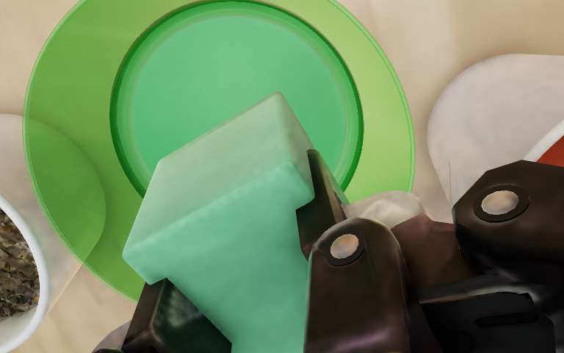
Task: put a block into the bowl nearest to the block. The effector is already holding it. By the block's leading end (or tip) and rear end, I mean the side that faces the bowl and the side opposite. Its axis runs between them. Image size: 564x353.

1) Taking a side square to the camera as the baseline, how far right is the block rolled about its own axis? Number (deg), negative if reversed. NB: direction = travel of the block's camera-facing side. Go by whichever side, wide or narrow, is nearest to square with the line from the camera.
-25
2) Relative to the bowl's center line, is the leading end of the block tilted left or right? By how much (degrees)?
Left, 7°
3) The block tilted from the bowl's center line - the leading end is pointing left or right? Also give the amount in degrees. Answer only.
Left, 7°
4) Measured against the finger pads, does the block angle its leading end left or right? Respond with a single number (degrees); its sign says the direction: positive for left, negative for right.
-2
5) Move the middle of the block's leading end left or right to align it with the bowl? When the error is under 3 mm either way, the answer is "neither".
Left
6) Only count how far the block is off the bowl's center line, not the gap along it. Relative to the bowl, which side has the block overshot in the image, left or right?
Right
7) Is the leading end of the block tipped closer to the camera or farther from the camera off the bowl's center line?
Closer
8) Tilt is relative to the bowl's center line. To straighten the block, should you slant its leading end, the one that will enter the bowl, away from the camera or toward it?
away
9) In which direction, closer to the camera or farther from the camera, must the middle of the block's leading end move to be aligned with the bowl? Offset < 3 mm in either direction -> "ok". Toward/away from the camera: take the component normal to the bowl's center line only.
Closer
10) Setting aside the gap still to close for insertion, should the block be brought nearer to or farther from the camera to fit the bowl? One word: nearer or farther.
nearer
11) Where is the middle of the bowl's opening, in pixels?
(216, 173)
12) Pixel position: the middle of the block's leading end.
(290, 227)
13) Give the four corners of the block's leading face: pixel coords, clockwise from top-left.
(156, 159), (279, 87), (400, 282), (298, 329)
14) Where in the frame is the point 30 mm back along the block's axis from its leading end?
(298, 304)
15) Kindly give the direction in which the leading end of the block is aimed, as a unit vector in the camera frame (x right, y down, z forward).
[-0.05, -0.49, 0.87]
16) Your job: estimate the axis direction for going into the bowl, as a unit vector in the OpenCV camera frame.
[0.05, -0.39, 0.92]
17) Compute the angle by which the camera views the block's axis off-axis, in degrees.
36°
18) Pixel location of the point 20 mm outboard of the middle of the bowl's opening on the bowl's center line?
(203, 202)
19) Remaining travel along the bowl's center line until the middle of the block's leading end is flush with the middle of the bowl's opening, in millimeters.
12.3 mm
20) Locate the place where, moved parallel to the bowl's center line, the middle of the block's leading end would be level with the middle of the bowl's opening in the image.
(291, 208)
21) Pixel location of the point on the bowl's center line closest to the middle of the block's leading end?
(208, 189)
